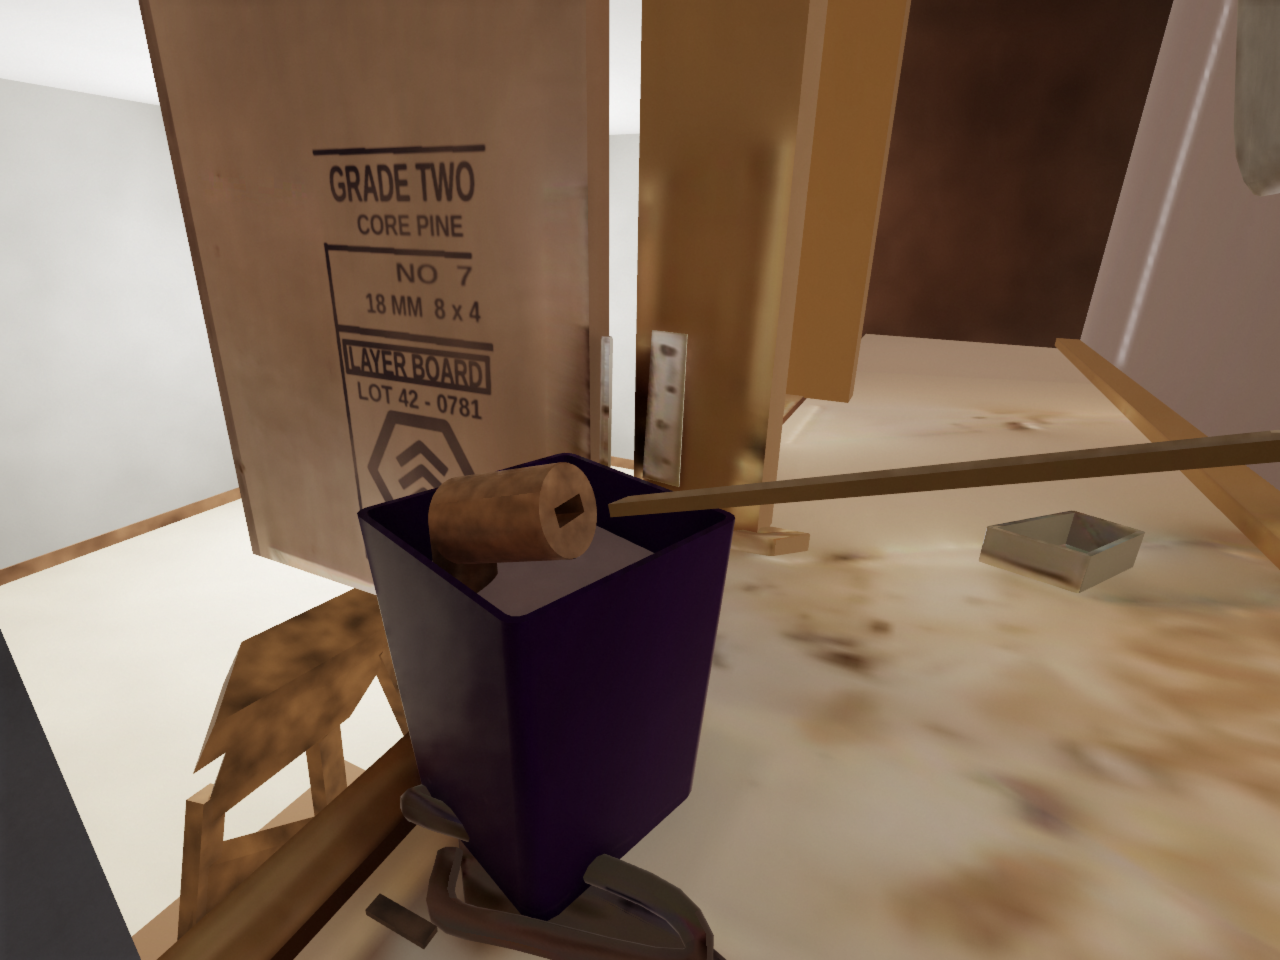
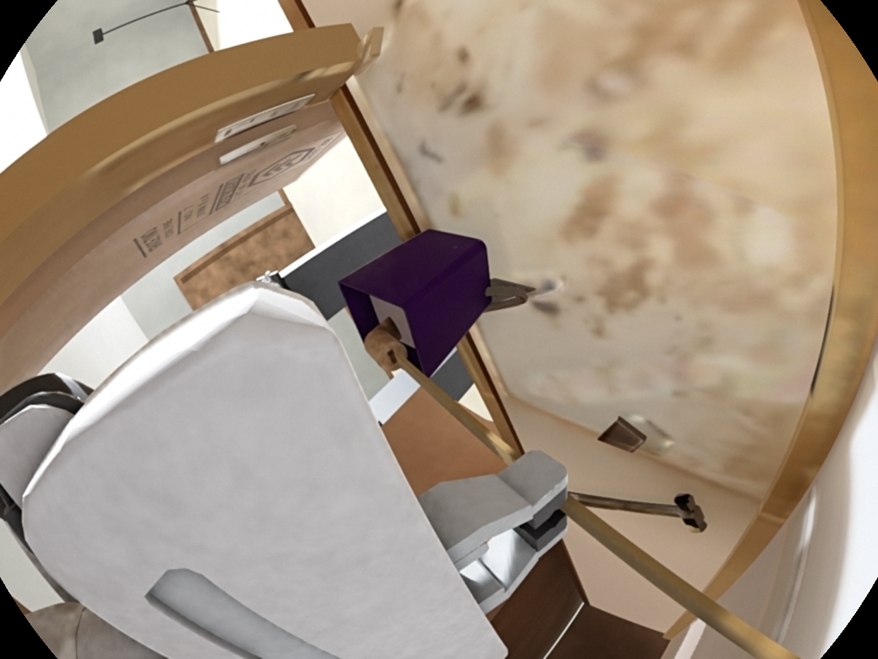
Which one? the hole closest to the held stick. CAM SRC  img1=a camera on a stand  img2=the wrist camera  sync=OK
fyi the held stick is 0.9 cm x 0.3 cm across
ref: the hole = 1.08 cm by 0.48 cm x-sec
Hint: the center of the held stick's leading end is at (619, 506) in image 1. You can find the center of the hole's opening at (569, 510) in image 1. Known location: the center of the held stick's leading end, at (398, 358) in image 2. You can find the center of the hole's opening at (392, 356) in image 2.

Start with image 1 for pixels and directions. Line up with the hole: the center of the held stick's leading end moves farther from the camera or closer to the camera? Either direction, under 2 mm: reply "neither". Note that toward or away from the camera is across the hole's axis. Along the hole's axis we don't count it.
Closer

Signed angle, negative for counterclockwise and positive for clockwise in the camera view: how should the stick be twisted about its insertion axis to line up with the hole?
-7.8°

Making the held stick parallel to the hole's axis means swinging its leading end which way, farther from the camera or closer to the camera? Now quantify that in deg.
Closer, 0.9 degrees

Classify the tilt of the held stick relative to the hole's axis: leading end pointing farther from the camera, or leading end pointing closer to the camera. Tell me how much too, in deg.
Farther, 0.9 degrees
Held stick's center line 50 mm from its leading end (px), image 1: (842, 485)
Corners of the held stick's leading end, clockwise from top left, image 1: (608, 504), (628, 496), (630, 508), (610, 517)
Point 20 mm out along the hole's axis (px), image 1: (643, 503)
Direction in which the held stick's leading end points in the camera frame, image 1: [-0.85, 0.10, 0.51]
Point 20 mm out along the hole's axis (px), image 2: (403, 366)
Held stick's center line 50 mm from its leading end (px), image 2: (431, 388)
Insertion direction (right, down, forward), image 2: [-0.46, -0.25, 0.85]
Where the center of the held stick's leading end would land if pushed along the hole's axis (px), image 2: (392, 353)
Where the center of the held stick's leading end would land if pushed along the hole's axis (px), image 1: (577, 510)
